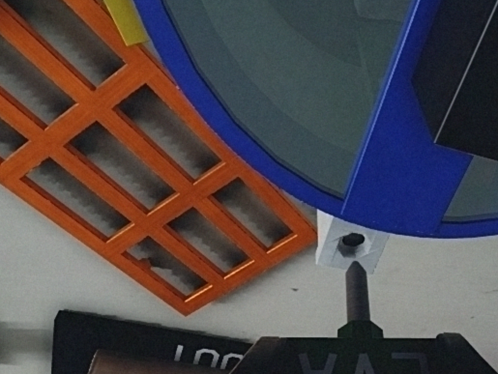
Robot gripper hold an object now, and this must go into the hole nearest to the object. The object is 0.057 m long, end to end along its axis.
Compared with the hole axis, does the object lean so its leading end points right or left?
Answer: right
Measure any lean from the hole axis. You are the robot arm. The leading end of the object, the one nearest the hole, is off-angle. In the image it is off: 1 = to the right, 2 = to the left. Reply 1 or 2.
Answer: 1
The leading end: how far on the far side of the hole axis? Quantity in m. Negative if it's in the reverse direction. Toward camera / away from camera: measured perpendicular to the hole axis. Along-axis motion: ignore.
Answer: 0.000
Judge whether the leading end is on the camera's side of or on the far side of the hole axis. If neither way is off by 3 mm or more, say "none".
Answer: none
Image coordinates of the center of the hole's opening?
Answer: (354, 245)
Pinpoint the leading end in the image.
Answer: (355, 263)
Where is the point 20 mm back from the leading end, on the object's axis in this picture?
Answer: (358, 314)
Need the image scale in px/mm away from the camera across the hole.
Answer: 2.6
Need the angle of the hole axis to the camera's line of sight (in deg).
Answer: 39.3
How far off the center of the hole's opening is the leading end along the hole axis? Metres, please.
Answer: 0.007 m
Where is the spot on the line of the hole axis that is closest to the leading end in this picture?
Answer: (356, 261)
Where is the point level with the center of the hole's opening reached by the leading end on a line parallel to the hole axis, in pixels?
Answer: (353, 246)
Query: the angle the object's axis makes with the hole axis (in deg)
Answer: 1.8
